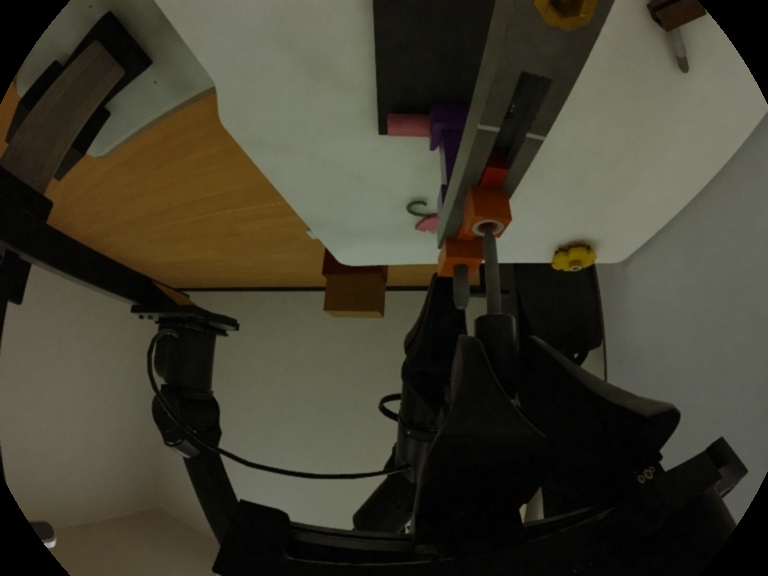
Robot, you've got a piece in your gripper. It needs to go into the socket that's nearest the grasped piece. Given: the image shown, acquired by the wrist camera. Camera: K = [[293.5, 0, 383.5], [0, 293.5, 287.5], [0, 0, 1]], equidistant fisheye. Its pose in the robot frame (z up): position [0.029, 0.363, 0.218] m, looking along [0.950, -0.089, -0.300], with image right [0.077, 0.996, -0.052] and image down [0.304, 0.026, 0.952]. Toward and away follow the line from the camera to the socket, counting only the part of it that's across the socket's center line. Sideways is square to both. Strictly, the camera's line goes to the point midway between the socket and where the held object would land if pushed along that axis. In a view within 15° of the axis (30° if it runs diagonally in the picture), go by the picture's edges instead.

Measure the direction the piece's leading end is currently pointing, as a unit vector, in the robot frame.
[-0.01, 0.00, -1.00]
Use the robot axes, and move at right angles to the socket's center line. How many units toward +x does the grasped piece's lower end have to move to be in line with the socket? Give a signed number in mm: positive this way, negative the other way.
2
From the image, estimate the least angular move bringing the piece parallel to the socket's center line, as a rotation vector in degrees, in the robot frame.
[0, -1, 0]
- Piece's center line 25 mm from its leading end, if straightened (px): (492, 281)
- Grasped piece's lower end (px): (488, 229)
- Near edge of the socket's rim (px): (487, 222)
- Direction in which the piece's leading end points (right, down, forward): [0.05, -0.96, 0.29]
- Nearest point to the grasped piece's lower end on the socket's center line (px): (488, 231)
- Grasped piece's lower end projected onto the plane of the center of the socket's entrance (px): (487, 225)
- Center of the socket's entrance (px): (488, 228)
